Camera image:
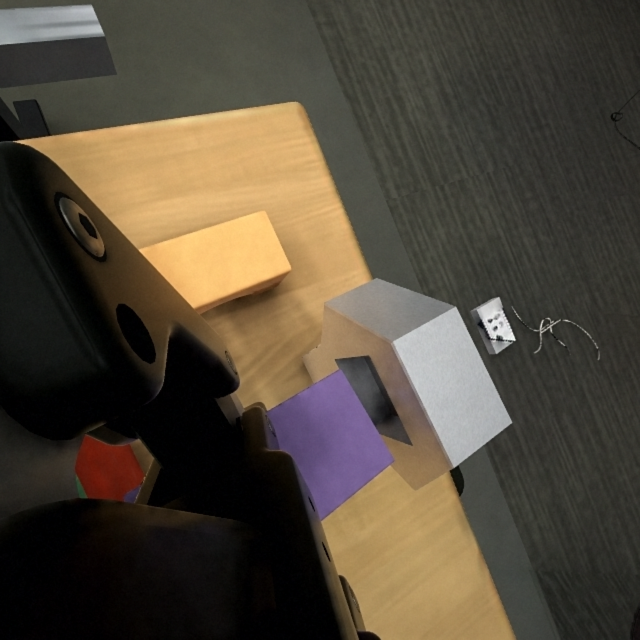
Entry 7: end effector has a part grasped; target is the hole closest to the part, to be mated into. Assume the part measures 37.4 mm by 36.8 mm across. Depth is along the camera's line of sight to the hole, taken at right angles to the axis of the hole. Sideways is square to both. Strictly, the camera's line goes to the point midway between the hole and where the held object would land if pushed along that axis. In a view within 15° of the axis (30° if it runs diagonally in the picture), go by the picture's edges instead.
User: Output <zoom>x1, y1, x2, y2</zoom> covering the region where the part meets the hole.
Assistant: <zoom>250, 290, 510, 550</zoom>
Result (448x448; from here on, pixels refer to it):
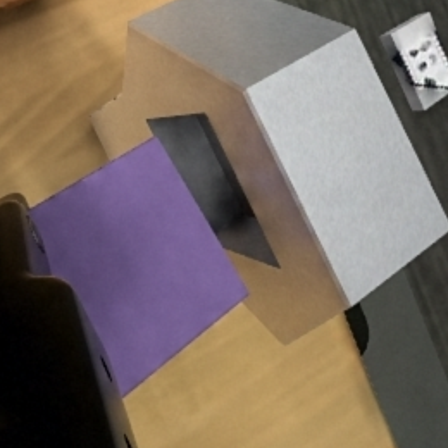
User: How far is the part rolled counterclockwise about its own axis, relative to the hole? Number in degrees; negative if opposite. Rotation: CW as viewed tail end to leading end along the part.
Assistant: +11
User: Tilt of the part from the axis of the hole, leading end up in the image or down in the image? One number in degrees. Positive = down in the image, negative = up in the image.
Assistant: -2
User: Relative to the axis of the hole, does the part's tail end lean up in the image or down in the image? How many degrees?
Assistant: 2° down
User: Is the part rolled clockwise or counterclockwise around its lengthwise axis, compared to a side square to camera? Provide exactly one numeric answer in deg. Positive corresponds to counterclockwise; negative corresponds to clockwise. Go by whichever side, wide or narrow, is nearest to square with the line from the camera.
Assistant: -7
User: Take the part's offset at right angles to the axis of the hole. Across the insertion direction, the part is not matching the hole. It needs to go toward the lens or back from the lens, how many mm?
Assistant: Back from the lens, 3.0 mm.
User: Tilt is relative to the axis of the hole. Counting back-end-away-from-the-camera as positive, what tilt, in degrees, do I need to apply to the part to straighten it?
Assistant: 7 degrees
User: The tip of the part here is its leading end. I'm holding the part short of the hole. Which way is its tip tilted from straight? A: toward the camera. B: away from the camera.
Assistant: B
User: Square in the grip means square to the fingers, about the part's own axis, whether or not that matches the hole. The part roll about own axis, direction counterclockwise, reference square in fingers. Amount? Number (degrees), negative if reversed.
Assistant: +14
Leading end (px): [167, 222]
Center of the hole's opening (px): [204, 184]
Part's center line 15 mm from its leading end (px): [115, 257]
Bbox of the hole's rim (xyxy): [145, 112, 281, 269]
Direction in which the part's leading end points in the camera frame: [0.81, -0.39, 0.45]
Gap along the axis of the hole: 14.0 mm
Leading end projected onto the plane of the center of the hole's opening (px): [214, 193]
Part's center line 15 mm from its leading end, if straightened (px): [112, 256]
